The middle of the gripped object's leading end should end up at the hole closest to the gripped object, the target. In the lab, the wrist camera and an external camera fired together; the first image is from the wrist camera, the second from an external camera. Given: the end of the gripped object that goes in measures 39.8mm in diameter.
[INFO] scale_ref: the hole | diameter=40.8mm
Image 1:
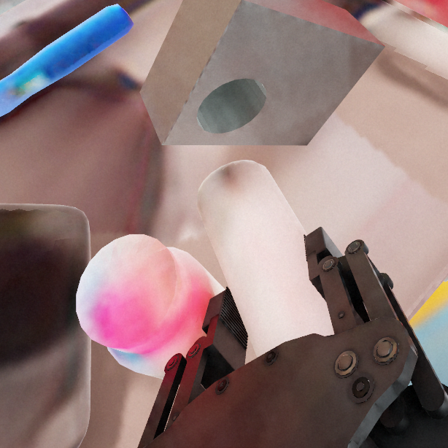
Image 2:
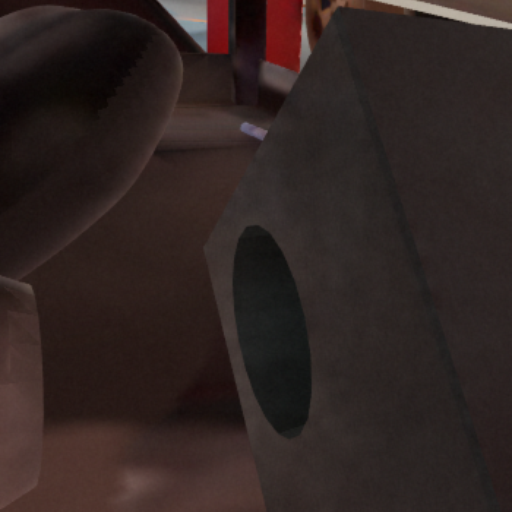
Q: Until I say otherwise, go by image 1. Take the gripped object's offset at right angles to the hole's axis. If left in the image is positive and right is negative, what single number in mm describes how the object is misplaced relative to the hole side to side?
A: +20 mm

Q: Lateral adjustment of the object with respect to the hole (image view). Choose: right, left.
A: Right

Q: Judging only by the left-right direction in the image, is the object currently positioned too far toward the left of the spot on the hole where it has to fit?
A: Yes

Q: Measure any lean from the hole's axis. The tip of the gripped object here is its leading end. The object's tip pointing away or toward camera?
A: away

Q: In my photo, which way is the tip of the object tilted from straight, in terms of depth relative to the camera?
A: Away from the camera

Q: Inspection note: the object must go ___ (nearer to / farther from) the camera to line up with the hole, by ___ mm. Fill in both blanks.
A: Nearer to, 12 mm

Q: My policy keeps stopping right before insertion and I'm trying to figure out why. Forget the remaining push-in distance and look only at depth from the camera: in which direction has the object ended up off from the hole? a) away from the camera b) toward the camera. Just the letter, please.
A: a
